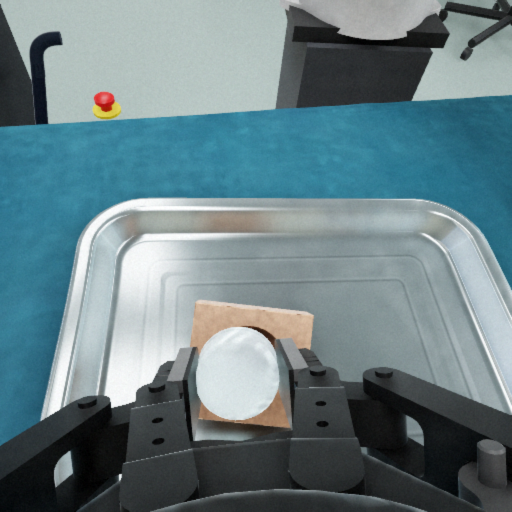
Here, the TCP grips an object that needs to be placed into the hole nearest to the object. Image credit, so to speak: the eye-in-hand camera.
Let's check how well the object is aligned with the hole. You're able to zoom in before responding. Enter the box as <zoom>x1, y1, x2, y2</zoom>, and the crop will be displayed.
<zoom>100, 220, 300, 420</zoom>
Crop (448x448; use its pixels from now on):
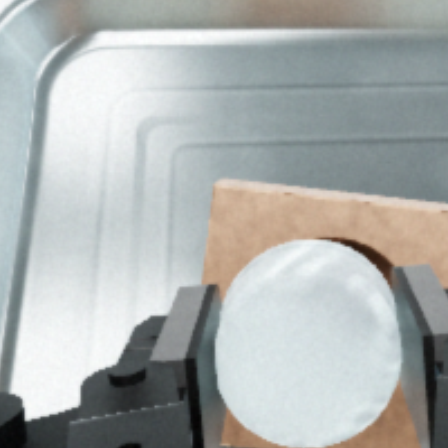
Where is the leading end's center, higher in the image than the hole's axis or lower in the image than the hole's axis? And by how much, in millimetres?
6 mm higher
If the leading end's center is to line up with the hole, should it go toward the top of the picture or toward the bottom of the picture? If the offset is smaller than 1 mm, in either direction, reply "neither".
down
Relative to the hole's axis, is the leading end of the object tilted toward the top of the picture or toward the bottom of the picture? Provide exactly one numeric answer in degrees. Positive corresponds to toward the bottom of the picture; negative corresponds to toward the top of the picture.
-8
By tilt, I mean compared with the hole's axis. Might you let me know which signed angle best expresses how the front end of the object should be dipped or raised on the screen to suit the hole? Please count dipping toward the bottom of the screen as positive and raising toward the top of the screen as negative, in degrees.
+8°
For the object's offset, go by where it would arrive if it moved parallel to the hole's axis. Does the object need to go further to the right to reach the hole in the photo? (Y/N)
Y
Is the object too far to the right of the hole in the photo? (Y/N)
N
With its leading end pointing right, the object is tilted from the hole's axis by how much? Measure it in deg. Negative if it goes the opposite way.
-2
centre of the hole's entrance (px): (328, 325)
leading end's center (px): (308, 324)
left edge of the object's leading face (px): (219, 325)
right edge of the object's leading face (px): (397, 322)
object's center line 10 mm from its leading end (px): (310, 345)
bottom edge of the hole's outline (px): (328, 414)
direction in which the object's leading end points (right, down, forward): [-0.07, -0.10, 0.99]
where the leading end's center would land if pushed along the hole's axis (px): (308, 297)
